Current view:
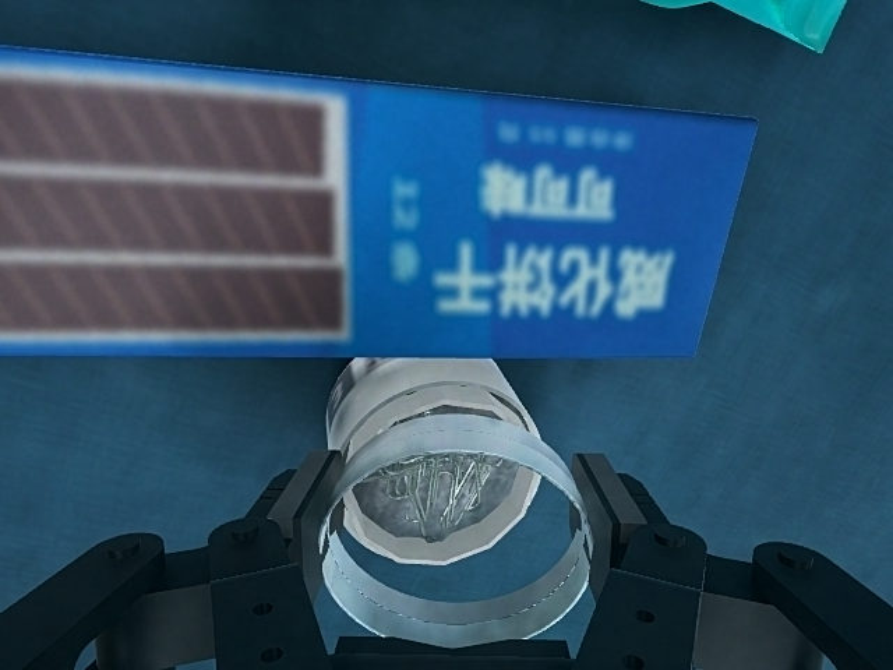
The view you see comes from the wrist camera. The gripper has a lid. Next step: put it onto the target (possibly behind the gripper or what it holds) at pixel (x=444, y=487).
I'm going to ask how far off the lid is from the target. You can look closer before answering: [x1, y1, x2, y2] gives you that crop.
[300, 250, 690, 640]
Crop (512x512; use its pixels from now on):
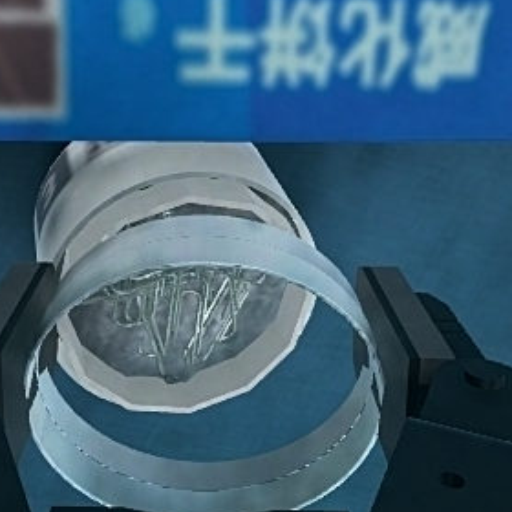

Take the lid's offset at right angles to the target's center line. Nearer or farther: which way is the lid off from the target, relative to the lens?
Nearer

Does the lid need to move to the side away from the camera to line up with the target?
Yes

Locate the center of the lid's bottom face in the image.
(203, 349)

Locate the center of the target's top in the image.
(189, 311)

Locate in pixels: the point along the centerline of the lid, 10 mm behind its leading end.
(203, 392)

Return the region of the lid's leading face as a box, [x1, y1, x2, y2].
[43, 214, 366, 462]

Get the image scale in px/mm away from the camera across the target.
4.1

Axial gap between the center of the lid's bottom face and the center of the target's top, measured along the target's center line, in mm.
14.8 mm

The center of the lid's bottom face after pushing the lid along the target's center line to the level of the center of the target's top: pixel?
(186, 300)
